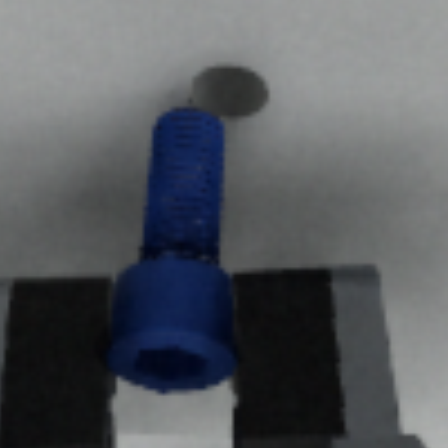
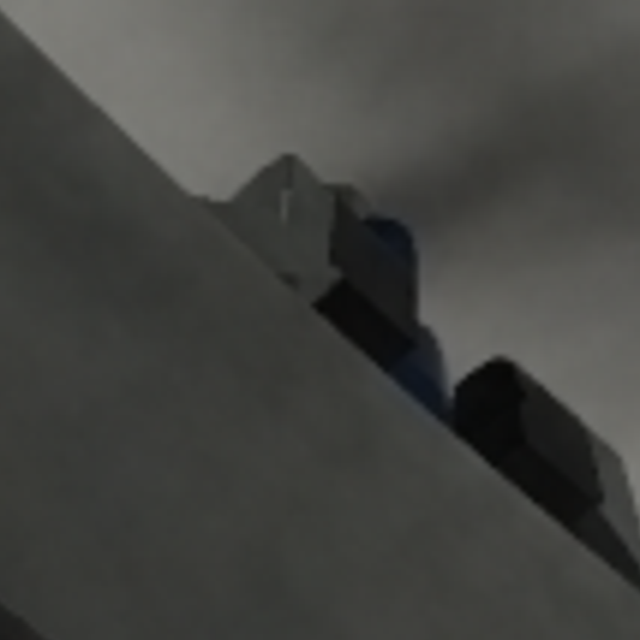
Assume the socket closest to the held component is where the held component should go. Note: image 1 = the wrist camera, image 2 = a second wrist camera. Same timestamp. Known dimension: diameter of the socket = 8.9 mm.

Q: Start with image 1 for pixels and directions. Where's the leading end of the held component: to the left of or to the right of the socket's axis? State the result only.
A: Left
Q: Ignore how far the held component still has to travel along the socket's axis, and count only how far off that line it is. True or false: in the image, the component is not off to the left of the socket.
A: False
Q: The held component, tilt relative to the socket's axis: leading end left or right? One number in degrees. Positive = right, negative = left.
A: -1.6
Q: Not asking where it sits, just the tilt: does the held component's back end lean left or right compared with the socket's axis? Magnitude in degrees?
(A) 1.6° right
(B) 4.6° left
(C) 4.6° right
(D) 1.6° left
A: A
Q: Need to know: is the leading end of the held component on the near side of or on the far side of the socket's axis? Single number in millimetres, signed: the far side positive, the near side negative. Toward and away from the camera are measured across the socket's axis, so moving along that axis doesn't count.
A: 2.6
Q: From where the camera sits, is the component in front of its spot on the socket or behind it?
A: behind
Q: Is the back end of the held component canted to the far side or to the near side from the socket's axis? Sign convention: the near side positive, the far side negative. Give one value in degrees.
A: -3.7
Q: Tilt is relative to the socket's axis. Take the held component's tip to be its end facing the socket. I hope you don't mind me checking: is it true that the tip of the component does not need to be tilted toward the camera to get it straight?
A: Yes
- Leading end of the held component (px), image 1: [189, 127]
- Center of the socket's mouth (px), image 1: [228, 93]
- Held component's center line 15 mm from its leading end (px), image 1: [180, 242]
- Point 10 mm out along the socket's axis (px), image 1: [223, 161]
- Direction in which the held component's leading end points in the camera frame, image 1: [0.01, -0.70, 0.72]
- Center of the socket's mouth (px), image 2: [329, 219]
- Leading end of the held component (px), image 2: [374, 251]
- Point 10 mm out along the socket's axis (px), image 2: [322, 275]
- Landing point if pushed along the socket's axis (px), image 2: [375, 232]
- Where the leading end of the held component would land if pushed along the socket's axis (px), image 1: [191, 104]
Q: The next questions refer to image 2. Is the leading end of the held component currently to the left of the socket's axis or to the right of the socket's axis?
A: Right
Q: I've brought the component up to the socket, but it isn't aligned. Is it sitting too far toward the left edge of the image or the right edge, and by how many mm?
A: The right edge, 4.8 mm
